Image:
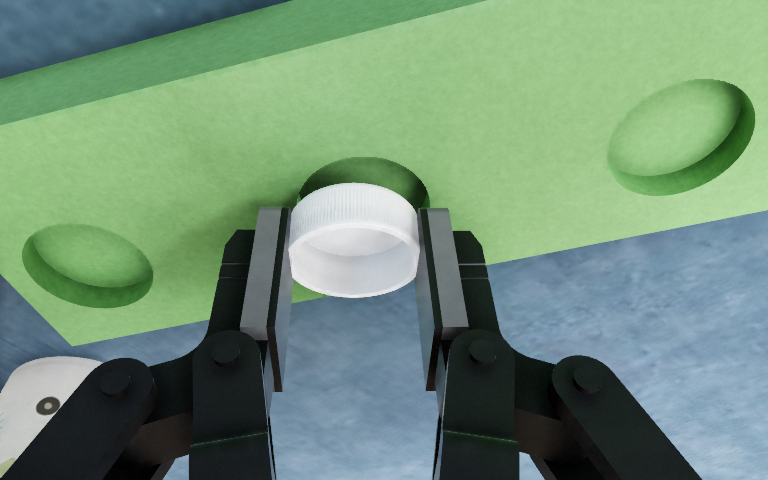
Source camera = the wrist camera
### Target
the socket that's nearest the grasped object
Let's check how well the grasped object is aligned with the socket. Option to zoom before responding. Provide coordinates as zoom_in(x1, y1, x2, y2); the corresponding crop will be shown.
zoom_in(230, 20, 520, 310)
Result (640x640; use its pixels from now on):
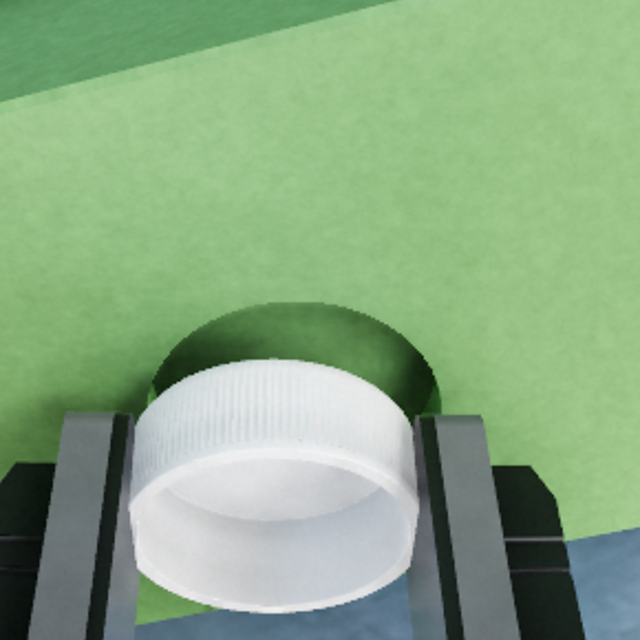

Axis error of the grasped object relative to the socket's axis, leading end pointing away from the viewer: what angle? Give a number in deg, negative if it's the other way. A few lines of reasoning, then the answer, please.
Leading end at x=273, y=438
10 mm back along its center line: x=273, y=513
If it were straight, that would be at x=273, y=502
The difference has a component of 12.4 px away from the viewer
At about 6.53 px/mm, that's 12.4 / 6.53 = 1.9 mm
Its rear end leans asin(1.9 / 10) = 11° that way, so its leading end points toward the viewer
Answer: -11

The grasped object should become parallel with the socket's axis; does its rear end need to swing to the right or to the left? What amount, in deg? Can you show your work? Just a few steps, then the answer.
Leading end at x=273, y=438
10 mm back along its center line: x=273, y=513
If it were straight, that would be at x=273, y=502
The difference has a component of 0.1 px to the left
At about 9.34 px/mm, that's 0.1 / 9.34 = 0.0 mm
Its rear end leans asin(0.0 / 10) = 0° that way
Answer: 0°

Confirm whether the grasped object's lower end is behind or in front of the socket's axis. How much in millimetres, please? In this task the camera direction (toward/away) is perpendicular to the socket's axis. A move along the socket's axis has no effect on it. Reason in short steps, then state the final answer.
Leading end at x=273, y=438, socket at x=294, y=418
Gap along the axis ≈ 3.0 mm
Pushed straight in, it lands at x=273, y=420
Its miss has a component of 1.8 px away from the viewer
Scale that way ≈ 6.57 px/mm
Offset = 1.8 / 6.57 = 0.3 mm
Answer: 0.3 mm behind
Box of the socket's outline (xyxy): [147, 301, 441, 520]
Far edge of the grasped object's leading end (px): x=275, y=514
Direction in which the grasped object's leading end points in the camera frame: [-0.03, -0.83, 0.56]
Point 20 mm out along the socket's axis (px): x=297, y=548
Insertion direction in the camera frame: [-0.03, -0.70, 0.71]
